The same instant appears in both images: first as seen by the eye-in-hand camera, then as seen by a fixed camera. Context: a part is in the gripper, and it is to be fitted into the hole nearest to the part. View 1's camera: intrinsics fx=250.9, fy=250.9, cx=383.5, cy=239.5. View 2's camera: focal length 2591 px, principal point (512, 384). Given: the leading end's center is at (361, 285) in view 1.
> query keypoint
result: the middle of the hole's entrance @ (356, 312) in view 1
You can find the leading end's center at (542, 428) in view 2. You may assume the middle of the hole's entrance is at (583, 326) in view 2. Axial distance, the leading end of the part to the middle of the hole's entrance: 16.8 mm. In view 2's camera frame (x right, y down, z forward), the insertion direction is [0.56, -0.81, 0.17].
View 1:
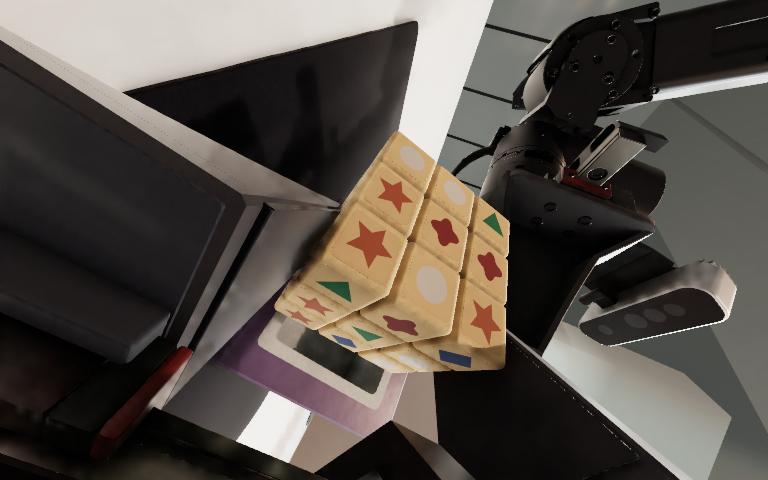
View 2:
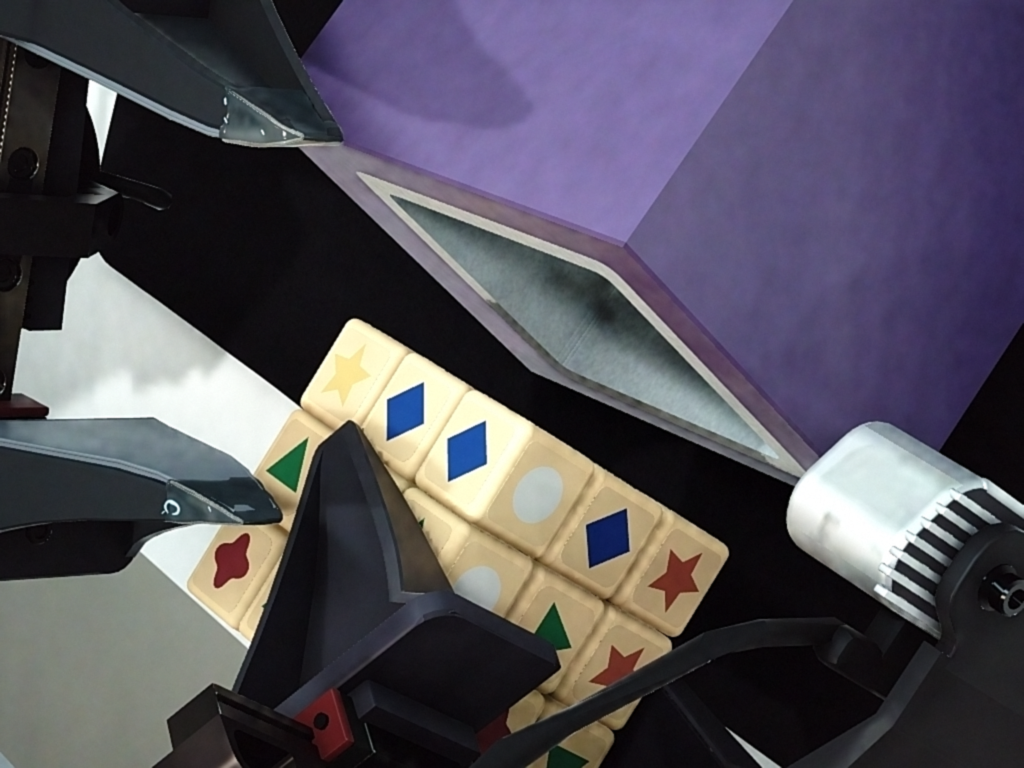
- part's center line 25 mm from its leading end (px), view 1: (388, 267)
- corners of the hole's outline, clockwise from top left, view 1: (341, 236), (413, 295), (374, 397), (272, 337)
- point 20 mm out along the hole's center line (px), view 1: (378, 310)
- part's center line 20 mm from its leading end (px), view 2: (483, 525)
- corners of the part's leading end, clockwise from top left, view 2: (349, 311), (531, 420), (737, 547), (551, 435)
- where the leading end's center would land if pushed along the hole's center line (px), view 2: (595, 352)
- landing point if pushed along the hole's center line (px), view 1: (345, 289)
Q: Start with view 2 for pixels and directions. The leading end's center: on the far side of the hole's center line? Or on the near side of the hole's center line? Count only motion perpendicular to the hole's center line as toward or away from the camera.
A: far side
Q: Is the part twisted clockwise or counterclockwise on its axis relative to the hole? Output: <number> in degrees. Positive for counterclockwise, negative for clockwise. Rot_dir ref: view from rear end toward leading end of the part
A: 2
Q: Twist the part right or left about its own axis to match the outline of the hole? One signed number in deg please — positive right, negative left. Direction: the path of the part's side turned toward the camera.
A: 2
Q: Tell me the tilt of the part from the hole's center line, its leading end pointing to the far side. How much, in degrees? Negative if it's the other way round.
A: -9
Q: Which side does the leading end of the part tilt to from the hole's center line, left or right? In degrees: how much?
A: left, 3°
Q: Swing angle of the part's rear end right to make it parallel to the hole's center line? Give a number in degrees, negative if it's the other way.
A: -3
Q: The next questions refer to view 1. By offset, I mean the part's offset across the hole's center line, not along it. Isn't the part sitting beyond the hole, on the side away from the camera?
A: No
